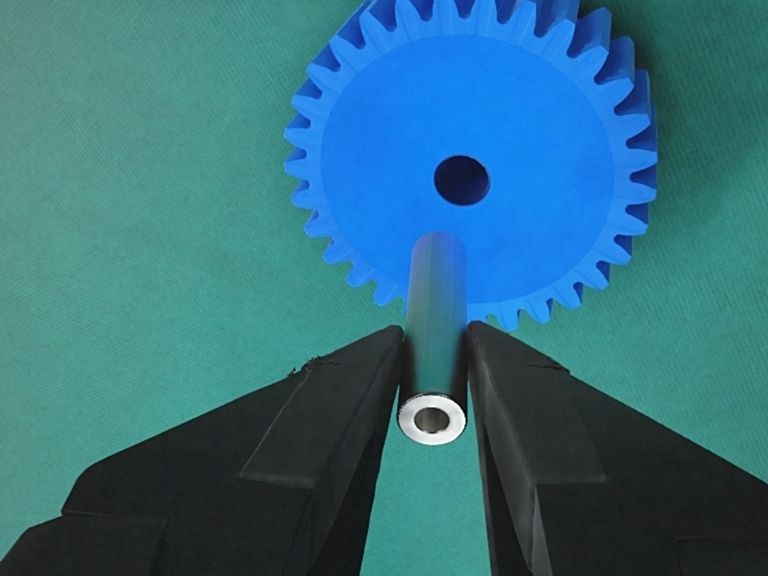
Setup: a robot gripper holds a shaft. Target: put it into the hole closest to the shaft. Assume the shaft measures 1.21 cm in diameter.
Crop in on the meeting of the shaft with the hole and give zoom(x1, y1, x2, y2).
zoom(300, 110, 600, 410)
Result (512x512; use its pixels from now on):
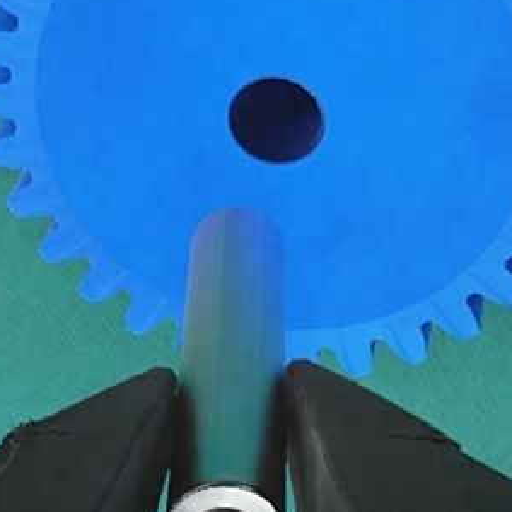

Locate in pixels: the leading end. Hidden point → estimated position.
(238, 245)

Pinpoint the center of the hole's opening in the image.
(276, 121)

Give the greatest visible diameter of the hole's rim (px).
91 px

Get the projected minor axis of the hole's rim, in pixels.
81 px

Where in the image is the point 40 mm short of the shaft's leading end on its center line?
(229, 444)

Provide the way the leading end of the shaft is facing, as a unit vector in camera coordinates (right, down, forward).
[0.08, -0.56, 0.82]

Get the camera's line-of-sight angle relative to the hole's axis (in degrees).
28°

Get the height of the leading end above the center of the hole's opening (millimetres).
42 mm

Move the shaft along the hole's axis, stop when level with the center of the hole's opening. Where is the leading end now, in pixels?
(287, 103)

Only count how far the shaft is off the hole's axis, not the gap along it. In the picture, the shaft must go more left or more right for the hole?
More left

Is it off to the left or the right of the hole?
right

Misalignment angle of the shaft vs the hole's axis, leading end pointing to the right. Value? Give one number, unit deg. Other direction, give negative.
-9

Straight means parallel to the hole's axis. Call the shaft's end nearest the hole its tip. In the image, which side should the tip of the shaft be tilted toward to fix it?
Right

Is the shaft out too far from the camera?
No

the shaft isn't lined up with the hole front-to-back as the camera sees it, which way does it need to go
back, away from the camera

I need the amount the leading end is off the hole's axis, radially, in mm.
4 mm
